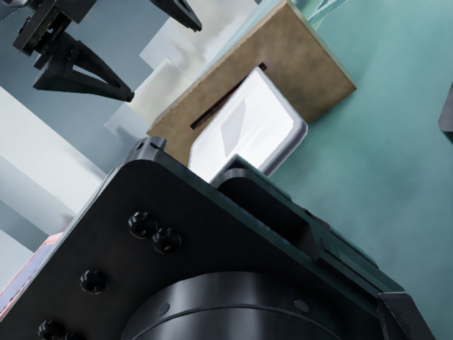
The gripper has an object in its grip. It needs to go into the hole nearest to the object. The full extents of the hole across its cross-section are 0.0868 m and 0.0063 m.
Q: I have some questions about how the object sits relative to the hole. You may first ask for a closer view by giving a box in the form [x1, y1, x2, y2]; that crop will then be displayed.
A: [130, 0, 340, 210]
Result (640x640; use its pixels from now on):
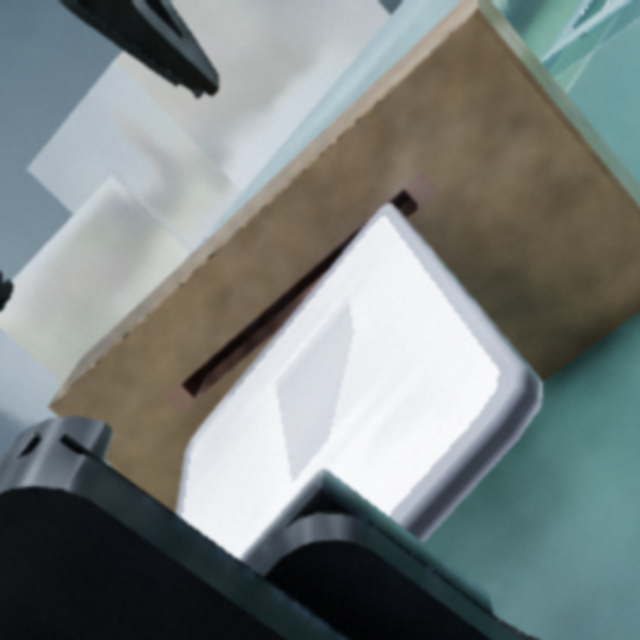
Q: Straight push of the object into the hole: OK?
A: No. Swing the object's back end 5.9° left and 12.1° away from the camera, pivoting on its leading end. Turn it 7.4° clockwise, as seen from its back end. Move the object 2 mm left and 1 mm toward the camera. Then push it straight in.
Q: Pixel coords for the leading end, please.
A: (289, 330)
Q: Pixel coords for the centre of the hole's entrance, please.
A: (293, 300)
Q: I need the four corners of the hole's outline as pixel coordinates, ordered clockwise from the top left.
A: (180, 384), (404, 189), (420, 206), (195, 399)
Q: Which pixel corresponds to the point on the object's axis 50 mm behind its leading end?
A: (296, 380)
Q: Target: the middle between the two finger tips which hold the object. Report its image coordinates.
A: (312, 559)
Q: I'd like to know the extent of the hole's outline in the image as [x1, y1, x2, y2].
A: [180, 189, 420, 399]
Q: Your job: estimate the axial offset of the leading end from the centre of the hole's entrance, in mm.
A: 17 mm
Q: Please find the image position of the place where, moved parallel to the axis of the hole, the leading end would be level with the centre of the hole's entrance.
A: (298, 306)
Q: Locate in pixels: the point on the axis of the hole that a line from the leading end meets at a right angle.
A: (285, 324)
